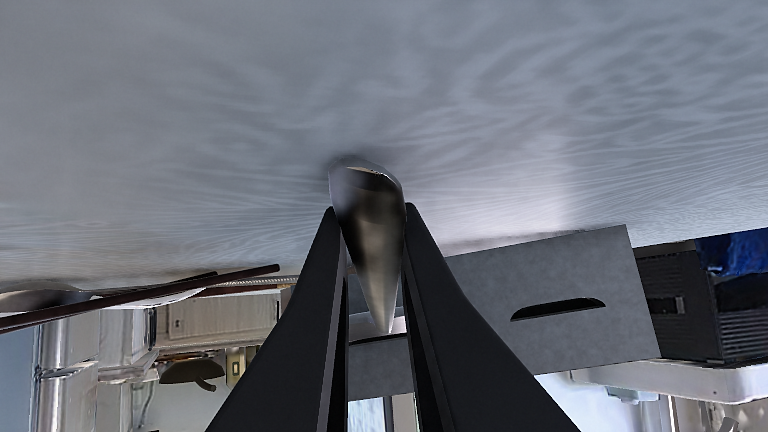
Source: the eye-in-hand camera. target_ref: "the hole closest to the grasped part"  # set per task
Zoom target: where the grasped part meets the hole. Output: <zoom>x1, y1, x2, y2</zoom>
<zoom>150, 62, 520, 432</zoom>
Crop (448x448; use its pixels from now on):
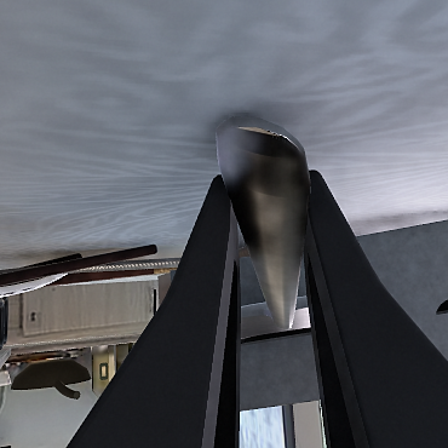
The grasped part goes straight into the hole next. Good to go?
No. Swing the grasped part's back end 10 degrees left and 13 degrees toward the bottom of the picture, pivoting on its leading end. Then slide it straight in.
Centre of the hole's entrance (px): [283, 331]
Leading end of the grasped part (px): [281, 331]
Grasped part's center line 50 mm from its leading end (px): [278, 306]
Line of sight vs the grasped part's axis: 8 degrees
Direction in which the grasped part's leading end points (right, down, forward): [0.02, 0.38, 0.93]
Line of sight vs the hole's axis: 12 degrees
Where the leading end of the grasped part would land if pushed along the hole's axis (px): [285, 330]
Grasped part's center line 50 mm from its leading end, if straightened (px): [249, 345]
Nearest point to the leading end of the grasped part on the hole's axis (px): [279, 333]
